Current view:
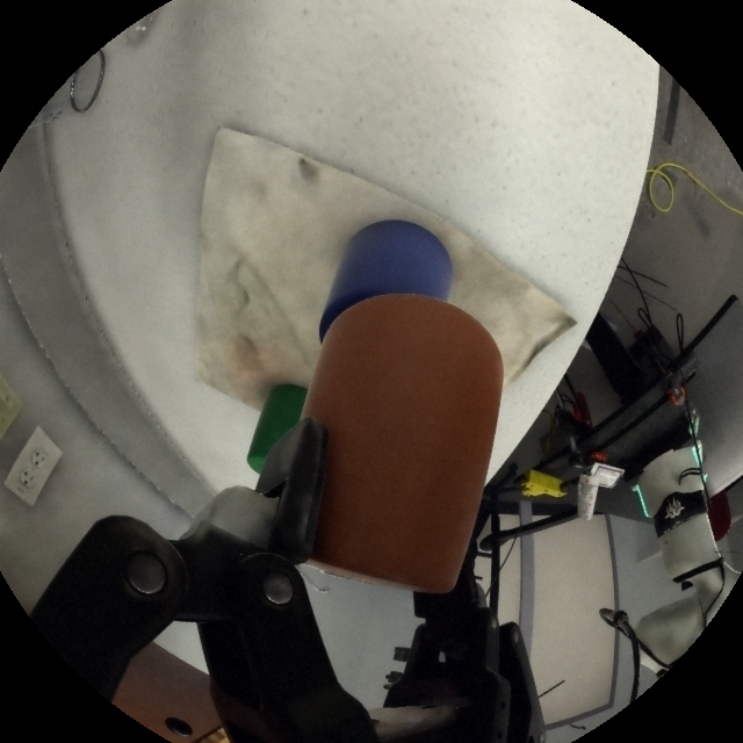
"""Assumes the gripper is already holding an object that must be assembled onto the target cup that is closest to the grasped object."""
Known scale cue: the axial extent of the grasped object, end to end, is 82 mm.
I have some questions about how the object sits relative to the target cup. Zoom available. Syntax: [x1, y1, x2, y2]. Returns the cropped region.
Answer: [220, 240, 630, 650]
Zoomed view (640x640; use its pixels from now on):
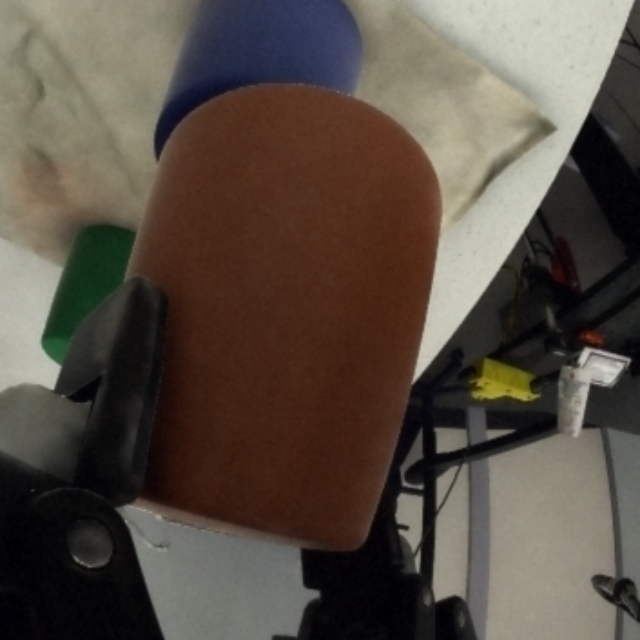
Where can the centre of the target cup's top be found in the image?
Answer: [239, 164]
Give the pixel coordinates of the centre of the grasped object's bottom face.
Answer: [296, 207]
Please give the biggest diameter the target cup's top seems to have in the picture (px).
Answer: 179
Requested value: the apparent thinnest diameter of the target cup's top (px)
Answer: 141
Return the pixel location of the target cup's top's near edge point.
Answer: [251, 85]
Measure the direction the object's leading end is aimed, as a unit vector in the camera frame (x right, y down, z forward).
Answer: [0.25, -0.70, 0.67]
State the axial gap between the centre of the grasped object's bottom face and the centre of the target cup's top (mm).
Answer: 11
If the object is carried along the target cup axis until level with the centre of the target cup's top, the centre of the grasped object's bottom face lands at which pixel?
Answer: [300, 181]
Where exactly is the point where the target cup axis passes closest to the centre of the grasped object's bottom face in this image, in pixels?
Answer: [231, 189]
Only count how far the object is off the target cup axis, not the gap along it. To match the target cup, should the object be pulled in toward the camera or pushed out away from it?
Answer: Pulled in
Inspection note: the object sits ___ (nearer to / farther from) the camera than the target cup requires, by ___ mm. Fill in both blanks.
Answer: Farther from, 1 mm
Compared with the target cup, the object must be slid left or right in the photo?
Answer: Left
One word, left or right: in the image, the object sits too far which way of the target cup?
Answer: right
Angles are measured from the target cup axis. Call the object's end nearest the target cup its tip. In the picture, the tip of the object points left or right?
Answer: right
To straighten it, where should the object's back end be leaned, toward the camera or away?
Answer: It should be leaned toward the camera.
